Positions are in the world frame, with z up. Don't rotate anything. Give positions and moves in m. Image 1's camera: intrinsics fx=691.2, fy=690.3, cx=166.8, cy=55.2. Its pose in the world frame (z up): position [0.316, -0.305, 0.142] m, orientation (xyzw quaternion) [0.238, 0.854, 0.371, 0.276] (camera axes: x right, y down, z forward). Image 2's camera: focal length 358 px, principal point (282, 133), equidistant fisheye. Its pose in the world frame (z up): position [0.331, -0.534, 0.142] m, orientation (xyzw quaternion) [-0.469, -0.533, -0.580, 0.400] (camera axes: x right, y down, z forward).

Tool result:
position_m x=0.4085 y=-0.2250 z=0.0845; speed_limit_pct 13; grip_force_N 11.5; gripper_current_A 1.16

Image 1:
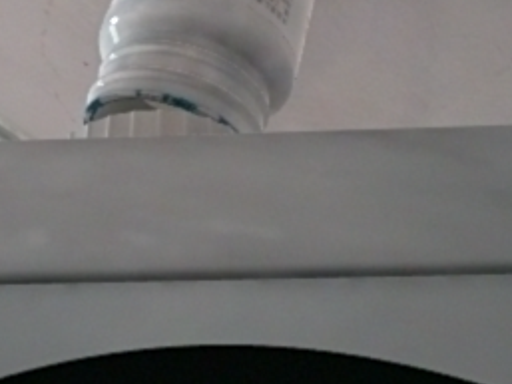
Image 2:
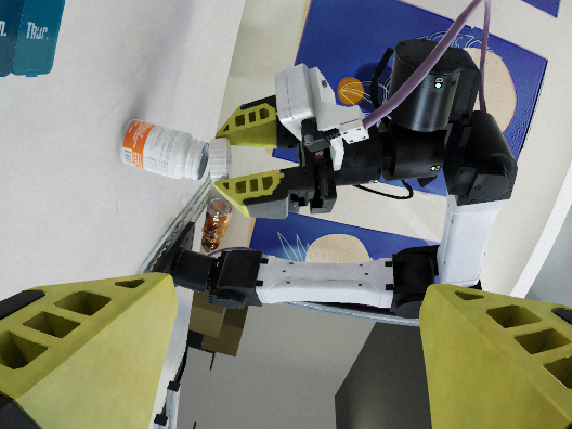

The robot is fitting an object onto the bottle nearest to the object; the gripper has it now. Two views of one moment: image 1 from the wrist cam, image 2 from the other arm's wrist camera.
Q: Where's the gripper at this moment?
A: x=0.4085 y=-0.2250 z=0.0845
